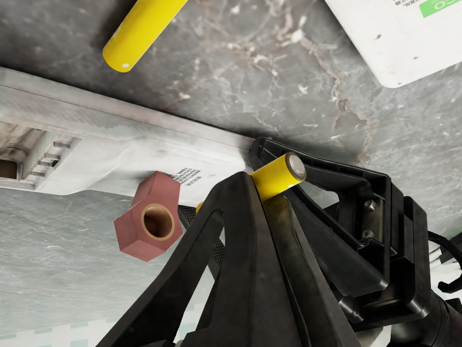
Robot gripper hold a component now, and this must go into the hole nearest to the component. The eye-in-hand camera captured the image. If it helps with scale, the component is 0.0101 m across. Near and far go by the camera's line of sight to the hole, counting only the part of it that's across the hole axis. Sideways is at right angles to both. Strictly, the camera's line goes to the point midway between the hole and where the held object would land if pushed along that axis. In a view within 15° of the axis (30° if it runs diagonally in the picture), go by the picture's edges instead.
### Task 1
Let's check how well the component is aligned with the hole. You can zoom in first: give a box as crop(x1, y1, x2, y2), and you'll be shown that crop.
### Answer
crop(110, 150, 280, 320)
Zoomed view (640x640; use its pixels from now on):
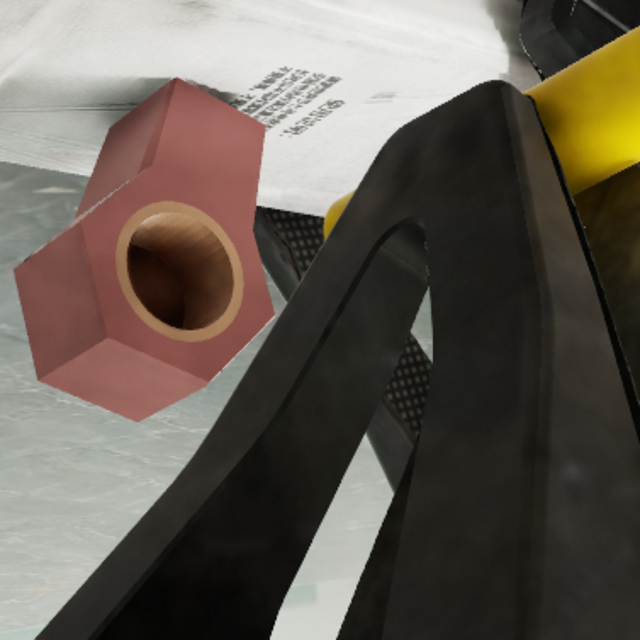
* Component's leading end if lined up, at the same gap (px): (317, 185)
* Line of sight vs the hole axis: 37 degrees
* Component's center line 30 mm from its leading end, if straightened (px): (560, 132)
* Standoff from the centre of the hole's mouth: 25.4 mm
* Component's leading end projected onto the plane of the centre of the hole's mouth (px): (213, 329)
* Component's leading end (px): (352, 250)
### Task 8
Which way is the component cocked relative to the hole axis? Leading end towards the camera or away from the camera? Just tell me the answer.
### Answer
Towards
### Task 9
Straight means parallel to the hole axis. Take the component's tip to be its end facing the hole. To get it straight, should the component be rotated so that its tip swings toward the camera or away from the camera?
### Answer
Away from the camera
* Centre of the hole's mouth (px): (181, 270)
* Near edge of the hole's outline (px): (136, 296)
